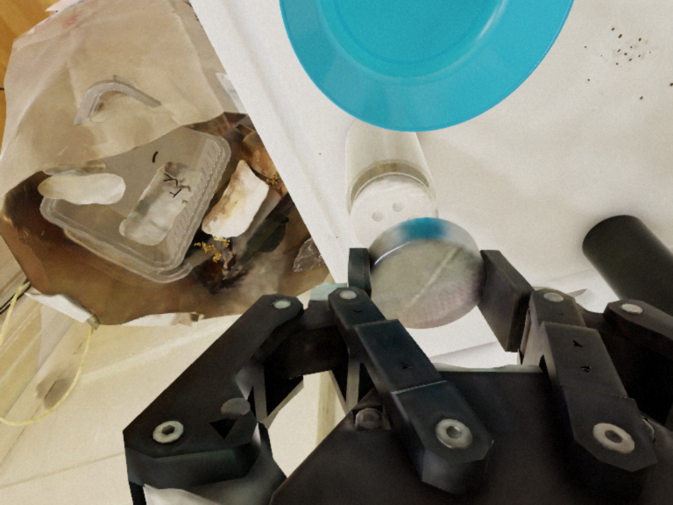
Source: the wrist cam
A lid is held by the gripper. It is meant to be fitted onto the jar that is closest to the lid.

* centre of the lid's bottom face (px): [420, 264]
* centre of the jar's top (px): [394, 223]
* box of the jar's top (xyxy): [351, 183, 439, 258]
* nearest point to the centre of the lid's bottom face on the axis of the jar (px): [401, 259]
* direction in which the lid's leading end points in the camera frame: [0.02, -0.61, 0.79]
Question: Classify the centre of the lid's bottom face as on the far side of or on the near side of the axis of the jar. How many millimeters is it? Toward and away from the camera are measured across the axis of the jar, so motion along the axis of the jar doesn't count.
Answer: 4.3 mm to the far side
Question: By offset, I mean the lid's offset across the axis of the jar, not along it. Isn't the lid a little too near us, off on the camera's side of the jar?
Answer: No
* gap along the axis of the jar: 26.2 mm
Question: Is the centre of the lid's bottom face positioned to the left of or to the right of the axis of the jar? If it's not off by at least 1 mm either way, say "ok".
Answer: right
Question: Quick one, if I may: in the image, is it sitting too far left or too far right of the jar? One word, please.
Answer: right
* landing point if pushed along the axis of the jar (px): [411, 227]
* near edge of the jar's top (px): [386, 184]
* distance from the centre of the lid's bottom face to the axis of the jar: 8.2 mm
